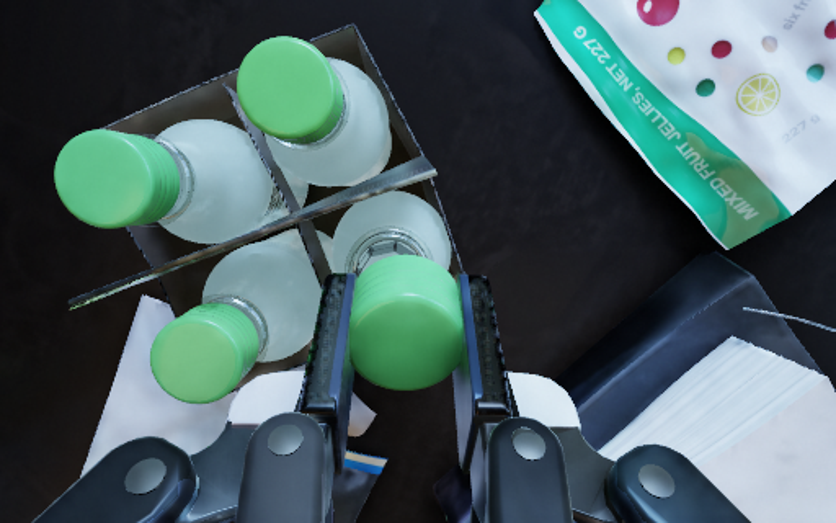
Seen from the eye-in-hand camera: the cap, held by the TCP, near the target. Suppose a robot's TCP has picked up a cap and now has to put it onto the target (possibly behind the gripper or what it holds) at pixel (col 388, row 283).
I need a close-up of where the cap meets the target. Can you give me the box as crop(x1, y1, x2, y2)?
crop(320, 230, 500, 410)
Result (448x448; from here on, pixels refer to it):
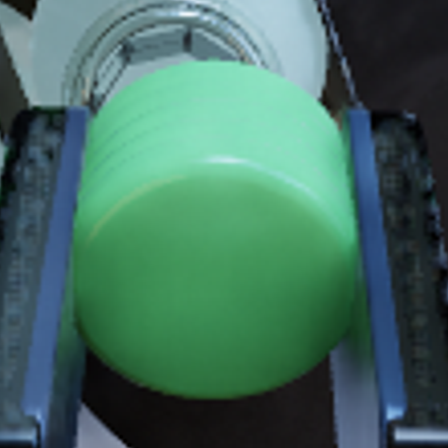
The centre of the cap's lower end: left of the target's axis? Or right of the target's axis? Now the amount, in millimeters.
right, 4.3 mm
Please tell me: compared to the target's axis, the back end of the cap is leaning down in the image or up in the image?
down
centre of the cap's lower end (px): (213, 174)
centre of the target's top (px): (171, 131)
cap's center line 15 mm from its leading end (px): (212, 271)
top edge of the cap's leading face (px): (212, 53)
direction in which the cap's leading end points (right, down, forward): [-0.02, -0.48, 0.88]
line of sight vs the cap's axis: 33 deg
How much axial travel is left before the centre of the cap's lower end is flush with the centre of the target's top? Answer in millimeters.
Can't tell exactly from nearly end-on: about 16 to 31 mm. A side view would settle it.
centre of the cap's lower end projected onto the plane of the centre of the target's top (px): (211, 133)
